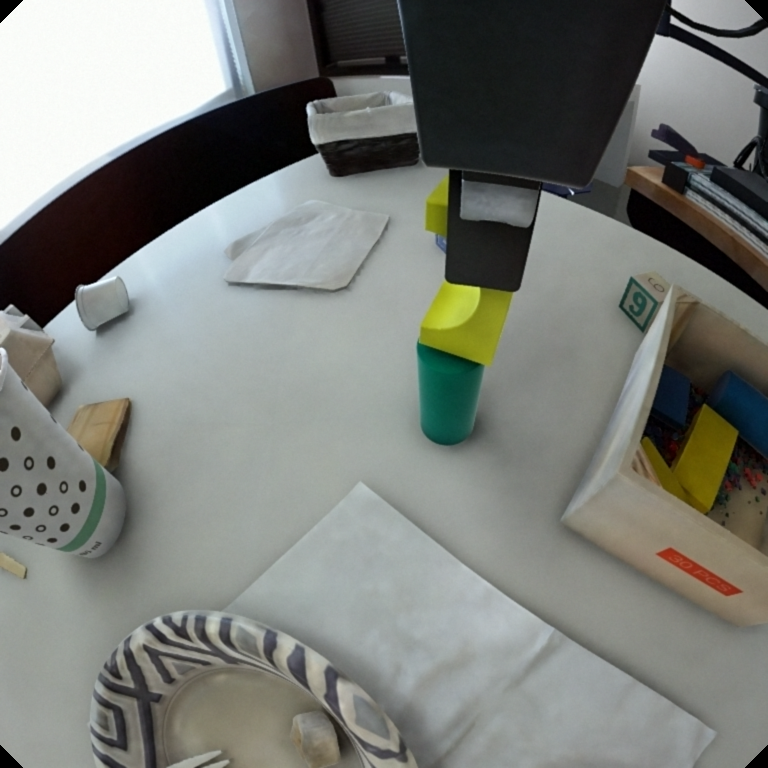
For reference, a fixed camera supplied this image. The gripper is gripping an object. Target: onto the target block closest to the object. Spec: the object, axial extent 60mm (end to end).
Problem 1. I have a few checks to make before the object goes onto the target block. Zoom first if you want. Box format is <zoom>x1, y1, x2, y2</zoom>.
<zoom>390, 260, 550, 420</zoom>
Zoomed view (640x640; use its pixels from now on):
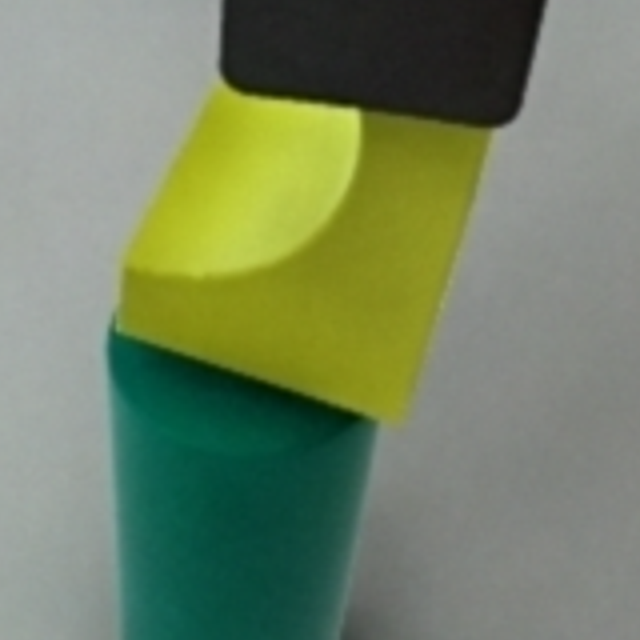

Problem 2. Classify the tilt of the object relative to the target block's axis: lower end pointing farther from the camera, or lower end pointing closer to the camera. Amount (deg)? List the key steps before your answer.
Lower end at (300, 278)
20 mm back along its center line: (328, 129)
If it were straight, that would be at (312, 123)
The difference has a component of 4.8 px closer to the camera
At about 6.88 px/mm, that's 4.8 / 6.88 = 0.7 mm
Its upper end leans asin(0.7 / 20) = 2° that way, so its lower end points farther from the camera
Answer: farther, 2°

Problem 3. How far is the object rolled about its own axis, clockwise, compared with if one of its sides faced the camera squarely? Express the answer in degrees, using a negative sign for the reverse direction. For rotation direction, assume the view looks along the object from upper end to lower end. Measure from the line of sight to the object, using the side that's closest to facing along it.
8

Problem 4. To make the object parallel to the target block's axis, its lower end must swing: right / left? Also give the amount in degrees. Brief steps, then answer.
Lower end at (300, 278)
20 mm back along its center line: (328, 129)
If it were straight, that would be at (312, 123)
The difference has a component of 16.6 px right
At about 11.0 px/mm, that's 16.6 / 11.0 = 1.5 mm
Its upper end leans asin(1.5 / 20) = 4° that way, so its lower end points left
Answer: right, 4°

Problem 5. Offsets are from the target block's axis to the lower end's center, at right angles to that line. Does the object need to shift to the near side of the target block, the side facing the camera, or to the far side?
near

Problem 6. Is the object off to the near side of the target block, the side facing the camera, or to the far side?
far

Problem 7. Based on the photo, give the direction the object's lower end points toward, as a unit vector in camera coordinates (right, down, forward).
[0.04, 0.56, 0.83]

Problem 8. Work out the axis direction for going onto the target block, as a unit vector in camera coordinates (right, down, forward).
[0.11, 0.59, 0.80]

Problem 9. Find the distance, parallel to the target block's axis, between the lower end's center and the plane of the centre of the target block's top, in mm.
3.4 mm

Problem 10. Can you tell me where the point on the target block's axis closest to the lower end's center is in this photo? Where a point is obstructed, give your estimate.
(249, 318)

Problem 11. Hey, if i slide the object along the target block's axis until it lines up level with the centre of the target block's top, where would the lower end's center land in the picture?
(298, 302)
